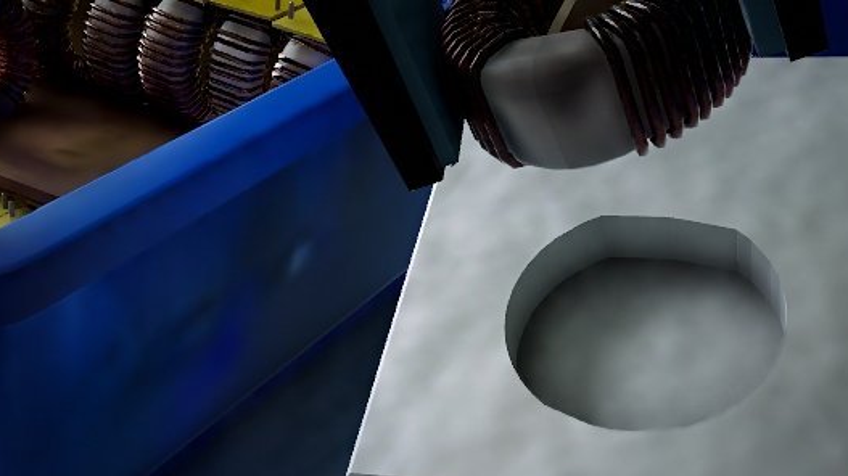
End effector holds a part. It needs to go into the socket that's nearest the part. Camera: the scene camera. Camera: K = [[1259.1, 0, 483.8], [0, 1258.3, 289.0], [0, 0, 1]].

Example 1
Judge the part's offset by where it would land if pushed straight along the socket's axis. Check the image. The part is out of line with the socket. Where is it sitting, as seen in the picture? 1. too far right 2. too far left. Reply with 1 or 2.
1
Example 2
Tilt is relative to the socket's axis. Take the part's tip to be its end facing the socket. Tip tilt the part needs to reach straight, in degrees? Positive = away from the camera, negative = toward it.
+12°
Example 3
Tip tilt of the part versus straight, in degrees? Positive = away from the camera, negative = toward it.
-12°
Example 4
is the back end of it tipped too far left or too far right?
left
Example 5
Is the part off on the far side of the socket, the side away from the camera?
Yes
